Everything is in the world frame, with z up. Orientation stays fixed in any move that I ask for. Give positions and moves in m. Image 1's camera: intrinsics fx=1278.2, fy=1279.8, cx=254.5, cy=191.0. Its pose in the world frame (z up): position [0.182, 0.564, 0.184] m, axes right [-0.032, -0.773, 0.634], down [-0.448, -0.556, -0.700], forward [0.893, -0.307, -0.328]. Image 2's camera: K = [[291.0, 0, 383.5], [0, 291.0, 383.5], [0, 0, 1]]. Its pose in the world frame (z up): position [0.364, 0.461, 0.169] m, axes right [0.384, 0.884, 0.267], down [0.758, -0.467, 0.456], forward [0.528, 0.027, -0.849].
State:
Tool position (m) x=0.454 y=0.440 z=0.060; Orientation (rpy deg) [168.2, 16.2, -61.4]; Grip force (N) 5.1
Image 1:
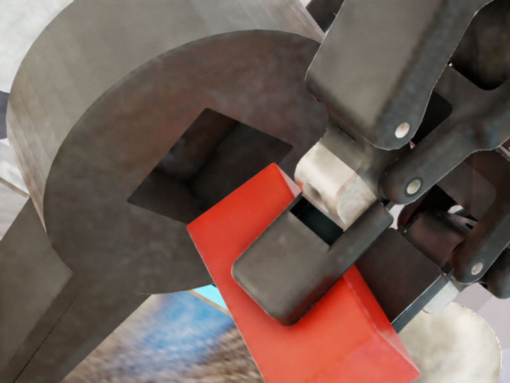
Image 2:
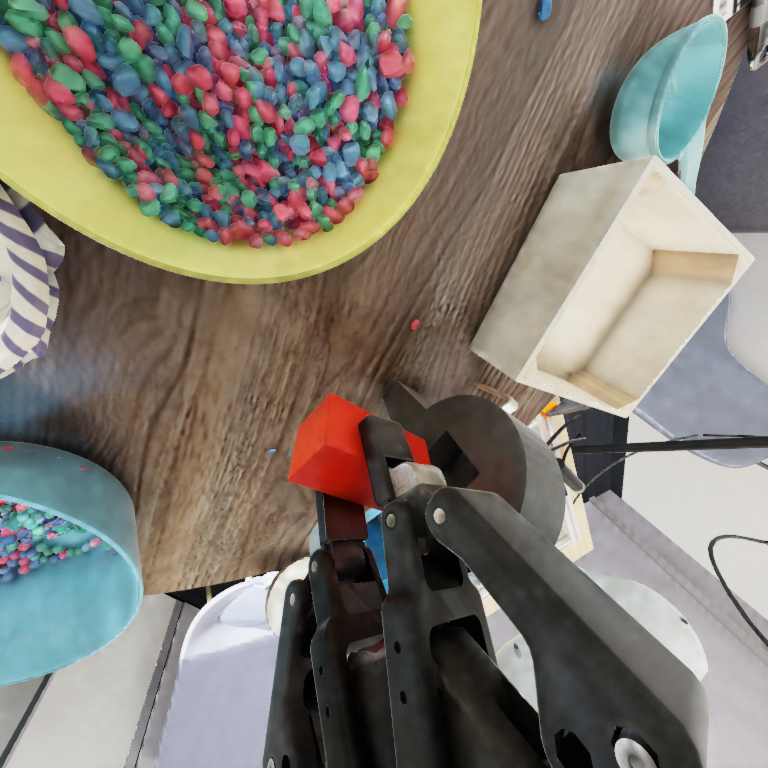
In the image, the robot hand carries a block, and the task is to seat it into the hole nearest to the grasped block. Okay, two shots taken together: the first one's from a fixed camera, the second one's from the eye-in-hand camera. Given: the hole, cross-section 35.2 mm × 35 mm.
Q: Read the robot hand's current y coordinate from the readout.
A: 0.440 m

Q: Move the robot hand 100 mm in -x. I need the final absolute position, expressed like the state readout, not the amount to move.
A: x=0.354 y=0.440 z=0.060
